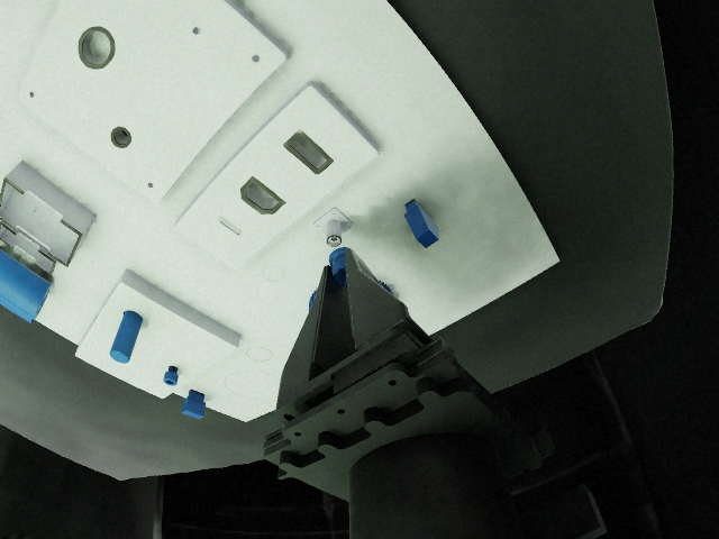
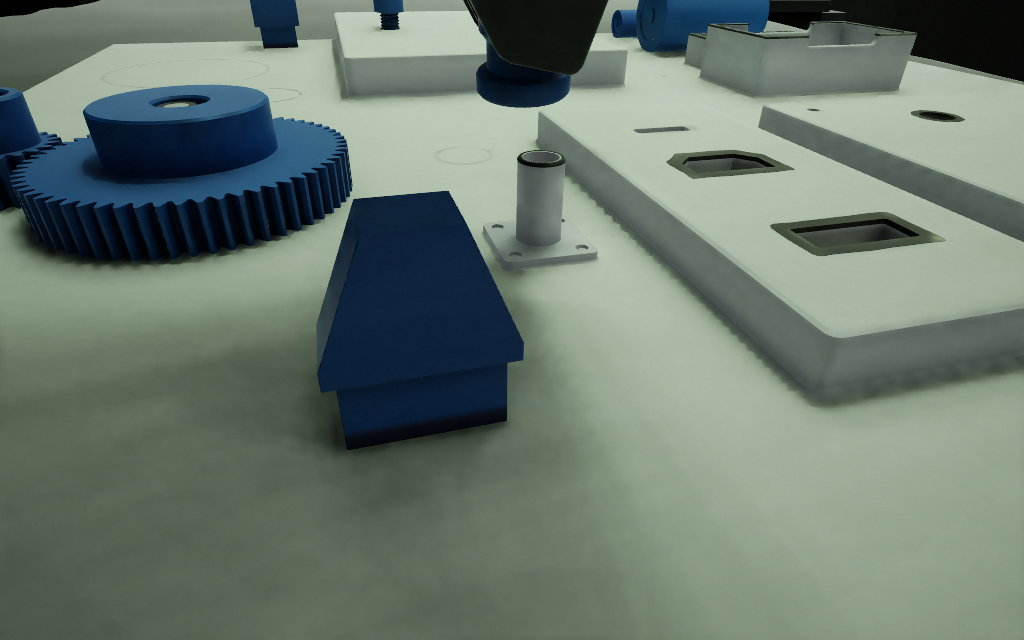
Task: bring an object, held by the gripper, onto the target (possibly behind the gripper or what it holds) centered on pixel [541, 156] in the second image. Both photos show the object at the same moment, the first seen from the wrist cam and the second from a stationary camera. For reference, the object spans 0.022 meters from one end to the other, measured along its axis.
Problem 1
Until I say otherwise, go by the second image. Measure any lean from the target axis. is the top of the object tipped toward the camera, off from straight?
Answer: yes

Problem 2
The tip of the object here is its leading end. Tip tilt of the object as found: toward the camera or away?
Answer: As found, the tip is tilted 8° away from the camera.

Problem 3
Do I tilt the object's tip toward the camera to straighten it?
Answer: Yes.

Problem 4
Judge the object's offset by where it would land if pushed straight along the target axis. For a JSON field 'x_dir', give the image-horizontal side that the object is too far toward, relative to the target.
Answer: left

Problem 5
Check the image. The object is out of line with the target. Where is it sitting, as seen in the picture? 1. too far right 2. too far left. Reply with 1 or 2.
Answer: 2

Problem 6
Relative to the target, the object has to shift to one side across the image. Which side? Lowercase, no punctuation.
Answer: right

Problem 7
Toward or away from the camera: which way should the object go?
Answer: Away from the camera
